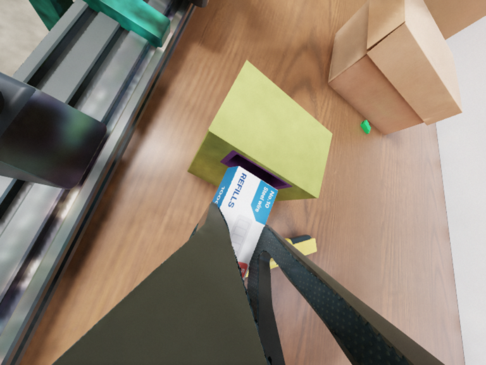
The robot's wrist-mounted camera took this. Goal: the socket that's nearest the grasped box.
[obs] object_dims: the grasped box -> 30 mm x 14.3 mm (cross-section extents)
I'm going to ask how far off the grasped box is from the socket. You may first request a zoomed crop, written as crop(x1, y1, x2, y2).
crop(190, 110, 320, 240)
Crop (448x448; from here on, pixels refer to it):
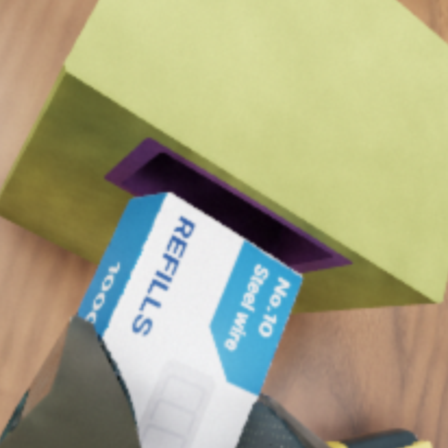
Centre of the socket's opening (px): (225, 219)
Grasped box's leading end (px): (218, 237)
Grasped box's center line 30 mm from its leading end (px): (147, 405)
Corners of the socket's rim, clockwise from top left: (120, 183), (162, 150), (336, 256), (271, 269)
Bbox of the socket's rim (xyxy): [120, 150, 336, 269]
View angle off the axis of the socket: 66.7 degrees
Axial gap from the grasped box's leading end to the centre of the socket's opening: 3.7 mm
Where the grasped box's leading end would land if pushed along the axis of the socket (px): (225, 218)
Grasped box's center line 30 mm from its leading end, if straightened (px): (153, 408)
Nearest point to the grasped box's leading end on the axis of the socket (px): (218, 237)
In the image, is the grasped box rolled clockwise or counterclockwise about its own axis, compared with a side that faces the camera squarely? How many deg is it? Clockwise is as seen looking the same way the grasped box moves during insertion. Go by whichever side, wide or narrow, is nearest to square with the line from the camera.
Clockwise, 30.6 degrees
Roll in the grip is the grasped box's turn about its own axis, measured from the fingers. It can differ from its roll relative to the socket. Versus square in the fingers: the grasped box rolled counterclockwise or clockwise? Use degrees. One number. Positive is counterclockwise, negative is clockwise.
-9.1
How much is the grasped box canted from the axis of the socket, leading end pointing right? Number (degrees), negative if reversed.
+2.0
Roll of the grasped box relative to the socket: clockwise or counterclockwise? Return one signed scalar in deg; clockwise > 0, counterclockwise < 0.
+7.9
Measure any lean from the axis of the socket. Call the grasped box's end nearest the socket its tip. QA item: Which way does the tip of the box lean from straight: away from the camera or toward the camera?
The tip leans 6.2° toward the camera.
